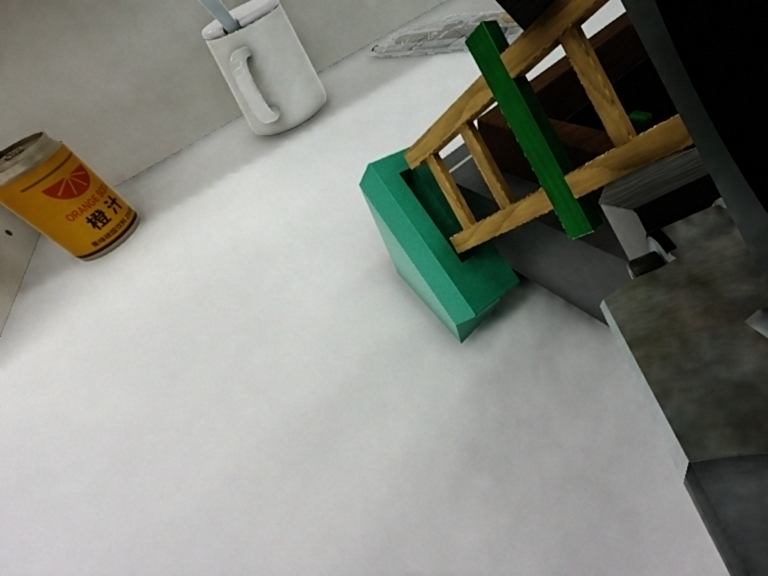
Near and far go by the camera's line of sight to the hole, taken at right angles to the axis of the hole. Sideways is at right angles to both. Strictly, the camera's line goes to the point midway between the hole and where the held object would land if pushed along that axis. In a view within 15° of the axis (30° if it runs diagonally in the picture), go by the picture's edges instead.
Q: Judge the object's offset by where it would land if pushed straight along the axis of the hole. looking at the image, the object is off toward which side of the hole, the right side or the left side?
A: the left side
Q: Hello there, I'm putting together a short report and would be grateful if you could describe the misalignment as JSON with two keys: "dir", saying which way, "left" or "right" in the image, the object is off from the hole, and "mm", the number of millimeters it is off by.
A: {"dir": "left", "mm": 3.2}
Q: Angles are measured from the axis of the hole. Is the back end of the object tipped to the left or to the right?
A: right
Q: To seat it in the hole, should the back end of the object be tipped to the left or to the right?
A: left
